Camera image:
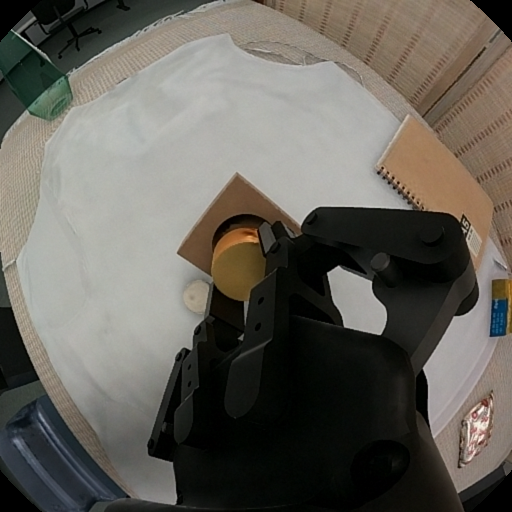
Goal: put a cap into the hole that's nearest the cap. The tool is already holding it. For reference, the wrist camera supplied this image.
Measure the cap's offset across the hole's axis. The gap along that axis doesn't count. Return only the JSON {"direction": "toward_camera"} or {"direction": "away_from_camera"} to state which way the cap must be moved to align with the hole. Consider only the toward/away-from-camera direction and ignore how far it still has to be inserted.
{"direction": "toward_camera"}
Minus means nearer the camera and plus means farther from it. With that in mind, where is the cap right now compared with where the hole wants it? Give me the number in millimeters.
+7 mm
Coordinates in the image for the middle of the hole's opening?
(245, 246)
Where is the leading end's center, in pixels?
(246, 258)
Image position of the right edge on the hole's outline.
(278, 242)
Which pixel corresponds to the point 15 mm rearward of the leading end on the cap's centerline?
(247, 270)
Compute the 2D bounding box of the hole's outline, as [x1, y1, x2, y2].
[212, 214, 278, 275]
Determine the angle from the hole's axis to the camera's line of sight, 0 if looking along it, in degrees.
24°
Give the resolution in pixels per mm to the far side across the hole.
1.5
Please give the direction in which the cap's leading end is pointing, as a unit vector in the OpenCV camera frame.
[-0.09, -0.44, 0.89]
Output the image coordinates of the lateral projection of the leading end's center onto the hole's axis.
(245, 247)
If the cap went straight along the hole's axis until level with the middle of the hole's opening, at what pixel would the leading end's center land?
(245, 256)
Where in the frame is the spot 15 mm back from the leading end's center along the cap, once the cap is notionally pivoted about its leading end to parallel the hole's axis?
(247, 270)
